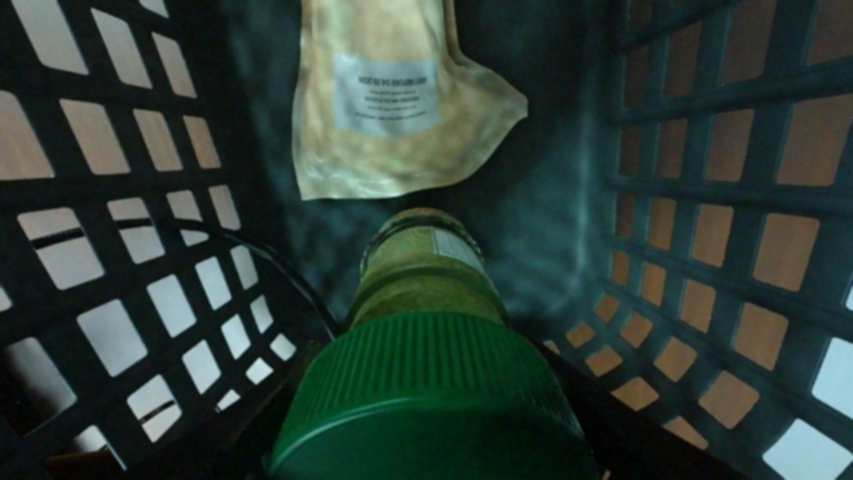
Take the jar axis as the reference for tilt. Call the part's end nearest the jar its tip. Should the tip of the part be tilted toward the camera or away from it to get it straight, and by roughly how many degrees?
Away from the camera, 6.2°
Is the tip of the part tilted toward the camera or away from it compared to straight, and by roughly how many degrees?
Toward the camera, 6.2°
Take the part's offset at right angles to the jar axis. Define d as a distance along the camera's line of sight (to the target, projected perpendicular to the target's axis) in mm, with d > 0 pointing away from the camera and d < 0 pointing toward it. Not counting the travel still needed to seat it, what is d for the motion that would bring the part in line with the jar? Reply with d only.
4.5
